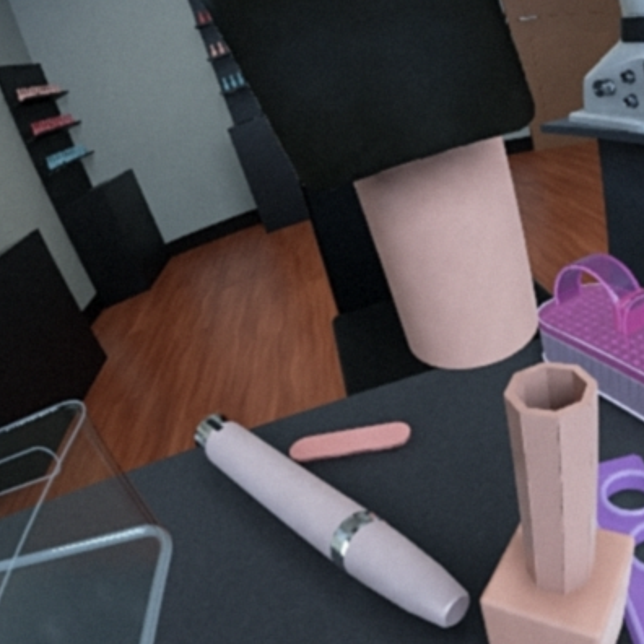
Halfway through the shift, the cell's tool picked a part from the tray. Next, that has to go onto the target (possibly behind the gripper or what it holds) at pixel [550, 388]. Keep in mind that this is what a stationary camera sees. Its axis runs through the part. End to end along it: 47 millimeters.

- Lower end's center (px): (472, 325)
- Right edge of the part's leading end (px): (538, 315)
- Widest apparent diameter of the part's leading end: 132 px
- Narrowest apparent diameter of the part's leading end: 75 px
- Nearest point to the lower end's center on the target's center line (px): (543, 319)
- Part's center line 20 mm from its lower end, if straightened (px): (441, 184)
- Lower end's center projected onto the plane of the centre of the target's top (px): (485, 392)

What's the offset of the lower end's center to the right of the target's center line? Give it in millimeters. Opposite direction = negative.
-9.6

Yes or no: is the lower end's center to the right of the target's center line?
No

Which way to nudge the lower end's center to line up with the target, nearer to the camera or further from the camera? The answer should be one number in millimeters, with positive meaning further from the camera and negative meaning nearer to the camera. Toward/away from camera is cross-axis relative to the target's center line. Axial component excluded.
-0.9

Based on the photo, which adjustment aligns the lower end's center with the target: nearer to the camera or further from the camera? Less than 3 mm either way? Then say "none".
none

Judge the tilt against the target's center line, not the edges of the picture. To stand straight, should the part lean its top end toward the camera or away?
away

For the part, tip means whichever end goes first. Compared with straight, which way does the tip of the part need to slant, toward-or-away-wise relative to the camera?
Toward the camera

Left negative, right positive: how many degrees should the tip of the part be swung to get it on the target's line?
-2°

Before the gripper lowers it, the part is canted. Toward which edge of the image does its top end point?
Left
